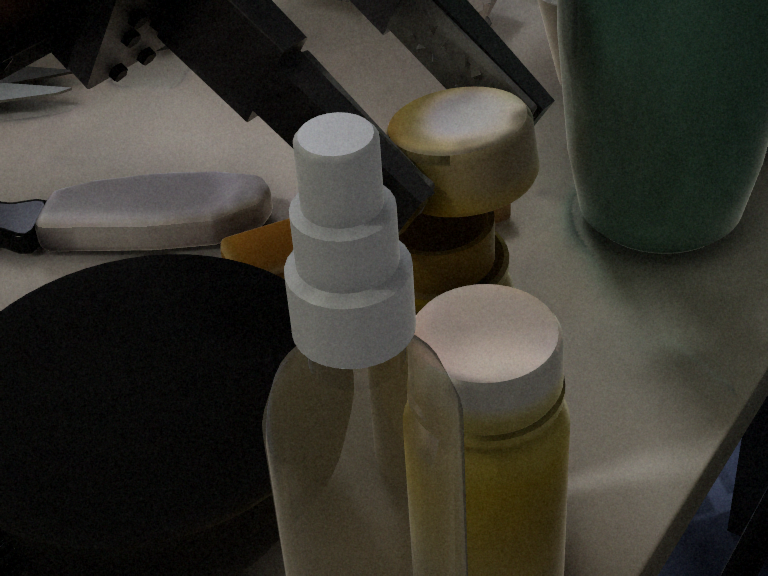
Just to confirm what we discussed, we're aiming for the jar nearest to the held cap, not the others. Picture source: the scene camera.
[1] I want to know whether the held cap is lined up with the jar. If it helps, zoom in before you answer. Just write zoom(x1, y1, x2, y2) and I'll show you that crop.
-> zoom(310, 0, 620, 310)
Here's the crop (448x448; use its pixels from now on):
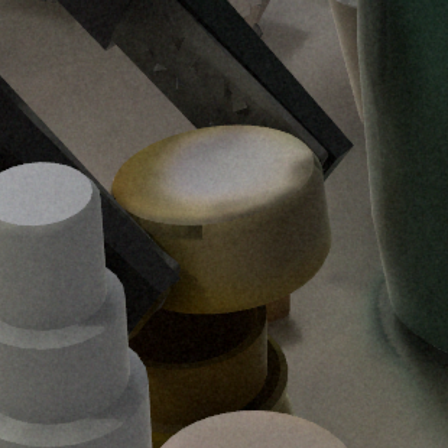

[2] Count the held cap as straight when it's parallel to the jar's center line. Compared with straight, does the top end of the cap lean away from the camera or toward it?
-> away

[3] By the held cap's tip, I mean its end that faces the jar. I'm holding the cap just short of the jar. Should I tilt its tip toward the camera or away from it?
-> Away from the camera.

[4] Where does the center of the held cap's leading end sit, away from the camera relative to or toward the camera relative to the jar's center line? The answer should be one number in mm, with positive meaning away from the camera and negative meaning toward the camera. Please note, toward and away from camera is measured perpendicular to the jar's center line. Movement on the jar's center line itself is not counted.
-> -0.3

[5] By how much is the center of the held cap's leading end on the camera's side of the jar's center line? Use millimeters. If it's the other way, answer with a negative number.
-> 0.3

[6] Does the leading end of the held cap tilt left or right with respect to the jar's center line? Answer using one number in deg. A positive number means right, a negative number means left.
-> 6

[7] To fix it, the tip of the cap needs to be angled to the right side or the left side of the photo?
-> It needs to be angled to the left side.

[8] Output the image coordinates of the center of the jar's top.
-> (180, 314)

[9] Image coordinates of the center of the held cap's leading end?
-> (225, 258)

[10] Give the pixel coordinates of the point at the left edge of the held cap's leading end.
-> (118, 271)

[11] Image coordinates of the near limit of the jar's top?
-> (181, 370)

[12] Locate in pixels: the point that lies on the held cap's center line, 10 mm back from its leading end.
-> (216, 199)

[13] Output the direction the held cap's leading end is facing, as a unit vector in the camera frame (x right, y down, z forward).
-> [0.16, 0.81, 0.56]

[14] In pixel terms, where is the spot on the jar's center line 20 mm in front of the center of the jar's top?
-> (175, 206)

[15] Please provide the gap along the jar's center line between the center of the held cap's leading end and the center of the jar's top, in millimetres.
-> 10.5 mm

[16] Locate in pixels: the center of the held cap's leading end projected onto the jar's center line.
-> (177, 259)

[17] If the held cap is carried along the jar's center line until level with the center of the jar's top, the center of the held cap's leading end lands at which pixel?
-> (226, 314)

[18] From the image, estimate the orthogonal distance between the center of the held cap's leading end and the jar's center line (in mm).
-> 7.0 mm
